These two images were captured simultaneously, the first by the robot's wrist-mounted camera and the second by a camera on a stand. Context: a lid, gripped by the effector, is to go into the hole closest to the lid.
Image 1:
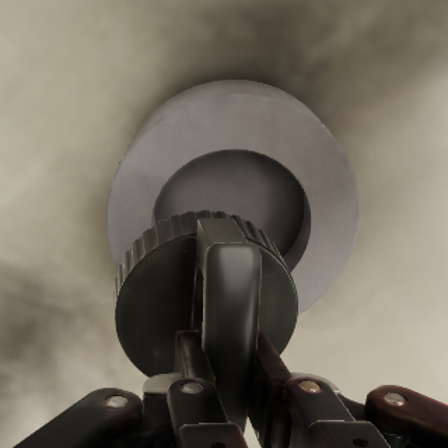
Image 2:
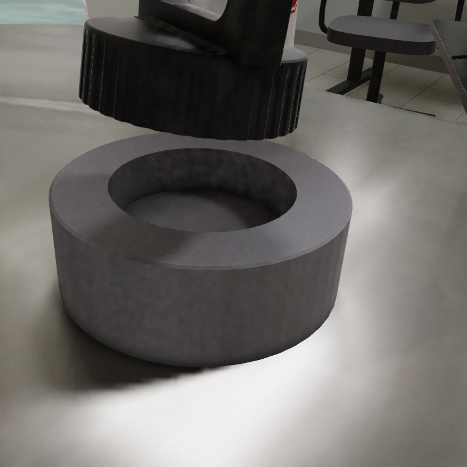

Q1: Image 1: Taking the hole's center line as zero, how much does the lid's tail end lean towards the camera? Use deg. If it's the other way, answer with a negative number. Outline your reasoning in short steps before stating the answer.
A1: Leading end at (199, 293)
50 mm back along its center line: (219, 363)
If it were straight, that would be at (198, 368)
The difference has a component of 3.5 px closer to the camera
At about 2.5 px/mm, that's 3.5 / 2.5 = 1.4 mm
Its tail end leans asin(1.4 / 50) = 2° that way, so its leading end points farther from the camera
Answer: 2
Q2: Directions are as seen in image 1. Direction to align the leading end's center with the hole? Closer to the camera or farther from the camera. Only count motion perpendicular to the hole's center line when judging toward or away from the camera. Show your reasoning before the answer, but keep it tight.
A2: Image 1: leading end at (199, 293), hole at (229, 230)
Image 2: leading end at (190, 108), hole at (203, 184)
Let g be the gap along the axis, d the offset away from image 1's camera, and s the offset to the right in image 1
s ≈ -13.3 mm
In image 1 it looks 23.3 mm out along the axis: 0.38 g + 0.92 d + 0.07 s = 23.3
In image 2 it looks 24.2 mm out along the axis: 0.9 g - 0.37 d + 0.24 s = 24.2
Solving: g = 35.3 mm, d = 11.8 mm
Answer: closer
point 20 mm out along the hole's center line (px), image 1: (231, 249)
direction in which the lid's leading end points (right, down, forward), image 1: [-0.06, -0.51, 0.86]
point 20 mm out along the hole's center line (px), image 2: (204, 134)
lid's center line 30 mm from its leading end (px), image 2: (202, 9)
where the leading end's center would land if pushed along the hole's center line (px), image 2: (188, 205)
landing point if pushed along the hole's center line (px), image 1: (200, 256)
